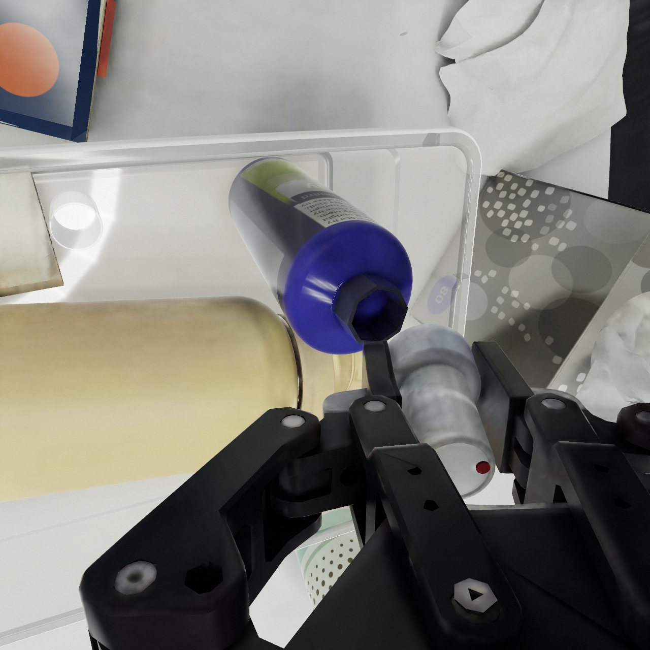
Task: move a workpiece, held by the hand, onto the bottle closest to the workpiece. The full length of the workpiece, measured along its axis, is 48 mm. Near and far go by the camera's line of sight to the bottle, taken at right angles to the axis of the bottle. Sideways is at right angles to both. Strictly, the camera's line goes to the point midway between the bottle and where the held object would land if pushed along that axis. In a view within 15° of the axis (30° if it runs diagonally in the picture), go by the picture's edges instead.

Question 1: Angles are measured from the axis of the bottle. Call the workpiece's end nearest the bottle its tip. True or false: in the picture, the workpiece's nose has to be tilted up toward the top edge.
False
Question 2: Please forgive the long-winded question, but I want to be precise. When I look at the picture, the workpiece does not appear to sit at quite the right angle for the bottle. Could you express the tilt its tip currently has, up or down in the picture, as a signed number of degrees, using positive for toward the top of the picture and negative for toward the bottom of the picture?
+16°
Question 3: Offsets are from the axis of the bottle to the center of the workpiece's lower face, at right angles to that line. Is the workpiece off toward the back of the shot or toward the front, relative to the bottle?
Toward the back
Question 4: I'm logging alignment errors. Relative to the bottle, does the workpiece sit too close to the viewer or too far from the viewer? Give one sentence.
It sits too far from the viewer.
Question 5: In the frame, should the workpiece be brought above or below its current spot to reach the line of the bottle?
Above
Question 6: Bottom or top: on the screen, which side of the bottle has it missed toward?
bottom
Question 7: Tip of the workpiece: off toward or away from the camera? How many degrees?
Away, 15°
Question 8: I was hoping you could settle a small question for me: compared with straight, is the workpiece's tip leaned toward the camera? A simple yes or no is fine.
No
